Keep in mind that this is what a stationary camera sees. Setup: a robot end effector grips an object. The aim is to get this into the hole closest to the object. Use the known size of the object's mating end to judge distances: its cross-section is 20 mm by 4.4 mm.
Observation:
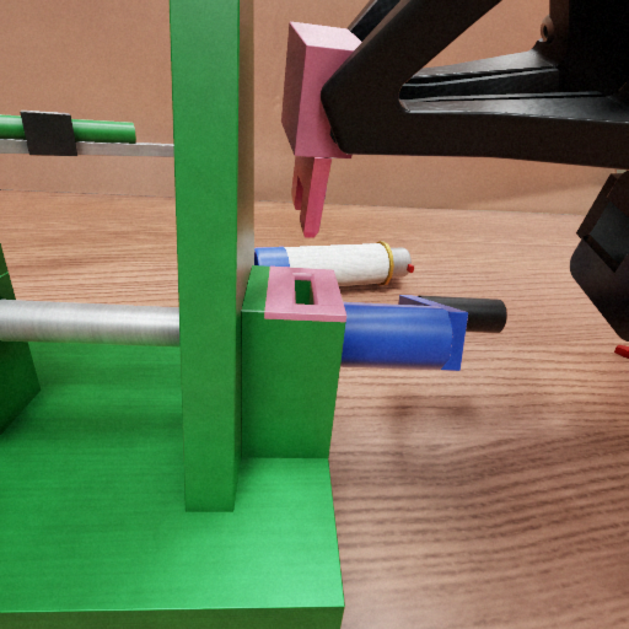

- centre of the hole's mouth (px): x=304, y=287
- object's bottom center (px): x=303, y=219
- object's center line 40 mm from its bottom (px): x=325, y=62
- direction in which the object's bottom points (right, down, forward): [-0.14, 0.70, 0.70]
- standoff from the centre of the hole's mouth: 15.5 mm
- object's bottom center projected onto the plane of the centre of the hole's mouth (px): x=299, y=270
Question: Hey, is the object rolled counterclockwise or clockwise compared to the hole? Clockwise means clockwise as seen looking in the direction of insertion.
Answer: counterclockwise
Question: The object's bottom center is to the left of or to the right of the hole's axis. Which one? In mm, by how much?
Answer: left, 1.5 mm
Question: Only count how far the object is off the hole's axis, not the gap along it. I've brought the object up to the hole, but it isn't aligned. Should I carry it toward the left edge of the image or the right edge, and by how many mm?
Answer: The right edge, 1.5 mm
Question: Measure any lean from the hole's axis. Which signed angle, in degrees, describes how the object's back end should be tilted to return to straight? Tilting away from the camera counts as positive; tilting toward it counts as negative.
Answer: +18.2°
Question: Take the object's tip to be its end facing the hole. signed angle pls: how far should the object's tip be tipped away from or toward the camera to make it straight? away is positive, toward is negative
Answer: -18.2°
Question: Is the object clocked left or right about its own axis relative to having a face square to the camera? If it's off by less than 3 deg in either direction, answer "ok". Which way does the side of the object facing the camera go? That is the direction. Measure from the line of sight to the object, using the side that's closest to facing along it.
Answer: right
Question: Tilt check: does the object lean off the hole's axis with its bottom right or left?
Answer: left
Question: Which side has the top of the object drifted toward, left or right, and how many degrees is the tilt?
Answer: Right, 3.9°
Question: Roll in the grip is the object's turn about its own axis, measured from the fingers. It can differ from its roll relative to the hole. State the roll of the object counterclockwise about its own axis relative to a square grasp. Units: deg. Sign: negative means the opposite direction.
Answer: 9.2
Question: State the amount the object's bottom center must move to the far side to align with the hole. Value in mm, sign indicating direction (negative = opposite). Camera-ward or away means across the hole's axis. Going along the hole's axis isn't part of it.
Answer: -13.2
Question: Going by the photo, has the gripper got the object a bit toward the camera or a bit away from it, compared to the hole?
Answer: A bit away from the camera, 13.2 mm.
